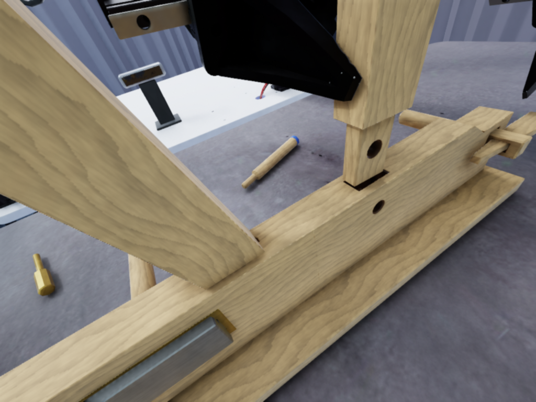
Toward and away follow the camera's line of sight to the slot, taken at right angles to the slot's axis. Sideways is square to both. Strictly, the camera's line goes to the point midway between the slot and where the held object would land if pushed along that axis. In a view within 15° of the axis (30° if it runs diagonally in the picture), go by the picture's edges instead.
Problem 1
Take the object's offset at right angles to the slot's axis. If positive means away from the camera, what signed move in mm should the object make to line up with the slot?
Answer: +2.3 mm
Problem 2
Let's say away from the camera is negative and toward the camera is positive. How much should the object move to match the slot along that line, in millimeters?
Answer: -2.3 mm
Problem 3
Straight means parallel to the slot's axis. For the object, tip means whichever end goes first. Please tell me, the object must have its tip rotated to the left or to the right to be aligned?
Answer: To the right.
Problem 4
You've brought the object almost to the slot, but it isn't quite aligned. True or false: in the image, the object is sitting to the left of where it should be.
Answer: True
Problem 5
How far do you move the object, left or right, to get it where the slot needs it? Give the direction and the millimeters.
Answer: 2.2 mm right
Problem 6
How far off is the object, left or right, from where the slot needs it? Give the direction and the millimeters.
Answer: 2.2 mm left
